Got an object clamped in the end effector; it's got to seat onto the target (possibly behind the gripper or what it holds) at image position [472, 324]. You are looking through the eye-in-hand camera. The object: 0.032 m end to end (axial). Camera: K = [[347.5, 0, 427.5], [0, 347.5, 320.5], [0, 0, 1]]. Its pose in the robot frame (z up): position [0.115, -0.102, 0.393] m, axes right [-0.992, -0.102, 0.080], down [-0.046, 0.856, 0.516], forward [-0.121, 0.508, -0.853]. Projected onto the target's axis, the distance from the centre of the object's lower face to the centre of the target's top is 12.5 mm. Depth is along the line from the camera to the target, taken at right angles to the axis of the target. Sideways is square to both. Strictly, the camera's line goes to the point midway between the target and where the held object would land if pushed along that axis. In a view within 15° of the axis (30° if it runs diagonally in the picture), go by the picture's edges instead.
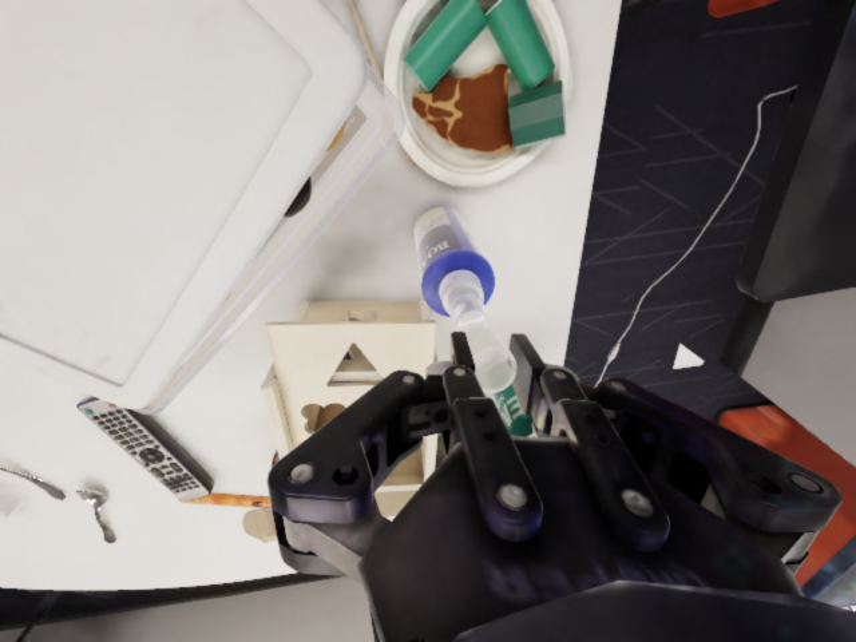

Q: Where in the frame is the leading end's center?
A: [480, 348]
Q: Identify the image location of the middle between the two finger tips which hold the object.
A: [486, 349]
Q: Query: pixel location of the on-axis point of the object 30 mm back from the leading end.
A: [491, 368]
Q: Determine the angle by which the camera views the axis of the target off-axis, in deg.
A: 33.8 degrees
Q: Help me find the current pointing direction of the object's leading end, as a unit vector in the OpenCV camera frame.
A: [-0.02, -0.22, 0.97]
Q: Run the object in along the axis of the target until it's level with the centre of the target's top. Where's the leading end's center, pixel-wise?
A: [475, 335]
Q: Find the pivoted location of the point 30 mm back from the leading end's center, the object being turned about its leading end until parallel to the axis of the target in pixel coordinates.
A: [493, 386]
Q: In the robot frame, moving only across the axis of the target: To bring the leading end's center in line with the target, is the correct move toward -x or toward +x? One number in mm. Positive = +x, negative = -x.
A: 4
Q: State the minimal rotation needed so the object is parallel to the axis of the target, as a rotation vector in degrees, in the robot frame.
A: [-18, -5, 0]
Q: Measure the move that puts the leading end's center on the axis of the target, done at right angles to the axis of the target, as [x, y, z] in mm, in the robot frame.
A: [3.5, -7.5, 0.0]
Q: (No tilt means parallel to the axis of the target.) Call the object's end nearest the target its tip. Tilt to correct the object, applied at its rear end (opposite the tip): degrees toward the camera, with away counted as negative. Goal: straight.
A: -18.4°
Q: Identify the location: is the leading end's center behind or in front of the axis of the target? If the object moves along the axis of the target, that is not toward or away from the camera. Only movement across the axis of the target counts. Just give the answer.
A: behind
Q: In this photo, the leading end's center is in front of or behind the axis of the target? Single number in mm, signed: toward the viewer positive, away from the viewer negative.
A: -8
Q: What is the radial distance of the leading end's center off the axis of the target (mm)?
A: 8 mm
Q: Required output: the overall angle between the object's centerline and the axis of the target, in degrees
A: 18.6 degrees
